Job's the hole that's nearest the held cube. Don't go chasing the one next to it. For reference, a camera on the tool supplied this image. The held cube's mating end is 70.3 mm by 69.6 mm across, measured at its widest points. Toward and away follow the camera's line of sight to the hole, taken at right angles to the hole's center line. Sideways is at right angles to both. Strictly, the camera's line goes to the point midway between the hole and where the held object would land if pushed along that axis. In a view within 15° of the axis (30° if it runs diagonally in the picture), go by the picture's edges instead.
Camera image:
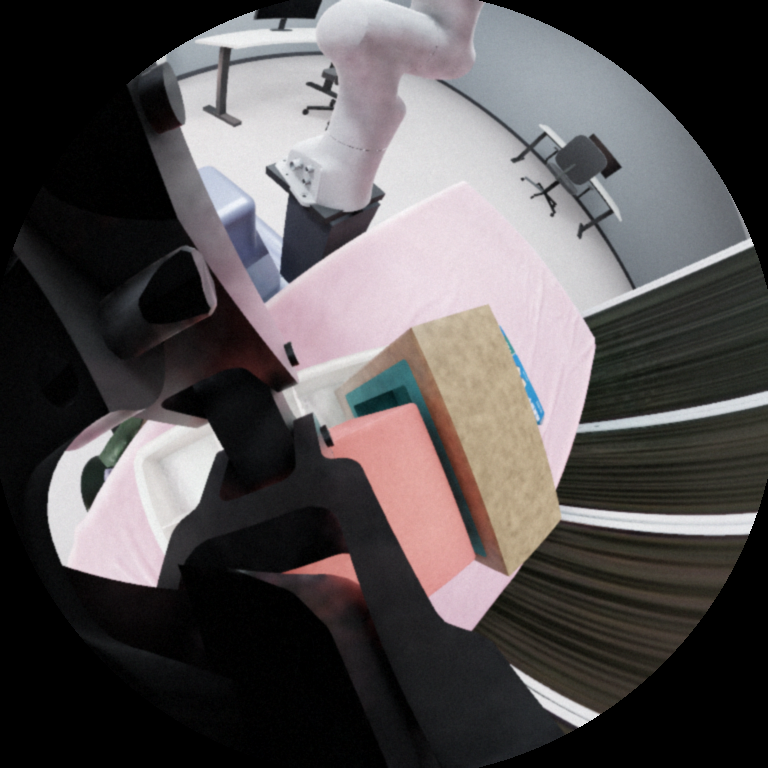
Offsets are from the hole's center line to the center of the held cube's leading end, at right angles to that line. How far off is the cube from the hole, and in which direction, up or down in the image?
7.9 mm down

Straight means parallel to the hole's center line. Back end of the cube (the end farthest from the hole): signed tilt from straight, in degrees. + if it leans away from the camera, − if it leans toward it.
-4°

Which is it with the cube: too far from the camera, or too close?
Too close to the camera, 7.8 mm.

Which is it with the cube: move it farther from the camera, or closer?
Move it farther from the camera, 7.8 mm.
